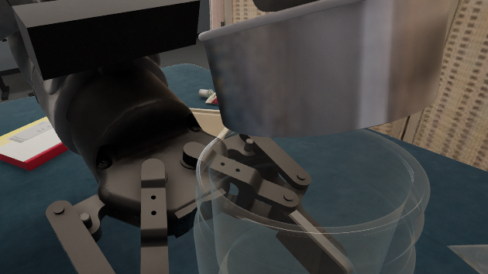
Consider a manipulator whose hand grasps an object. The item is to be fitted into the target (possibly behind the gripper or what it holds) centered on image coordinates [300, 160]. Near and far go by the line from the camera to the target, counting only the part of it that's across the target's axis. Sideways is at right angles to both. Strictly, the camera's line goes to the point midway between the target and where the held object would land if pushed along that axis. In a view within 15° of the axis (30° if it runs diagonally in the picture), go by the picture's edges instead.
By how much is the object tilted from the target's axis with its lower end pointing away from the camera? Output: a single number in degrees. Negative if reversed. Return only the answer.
-6
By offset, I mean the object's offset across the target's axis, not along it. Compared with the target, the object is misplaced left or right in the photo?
Right
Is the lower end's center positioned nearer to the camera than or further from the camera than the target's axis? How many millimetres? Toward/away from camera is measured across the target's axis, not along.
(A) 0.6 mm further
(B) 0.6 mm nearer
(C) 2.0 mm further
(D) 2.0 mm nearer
D
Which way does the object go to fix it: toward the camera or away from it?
Away from the camera, 2.0 mm.
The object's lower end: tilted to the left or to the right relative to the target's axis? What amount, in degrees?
right, 10 deg
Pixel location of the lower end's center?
(315, 103)
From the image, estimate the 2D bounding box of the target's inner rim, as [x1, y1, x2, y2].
[209, 122, 412, 225]
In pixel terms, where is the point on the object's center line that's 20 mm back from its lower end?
(309, 16)
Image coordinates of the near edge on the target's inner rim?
(292, 223)
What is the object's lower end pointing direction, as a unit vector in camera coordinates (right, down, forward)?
[0.23, 0.90, 0.38]
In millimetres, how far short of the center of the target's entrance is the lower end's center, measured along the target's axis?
18.3 mm
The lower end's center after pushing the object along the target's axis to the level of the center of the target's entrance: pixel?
(308, 164)
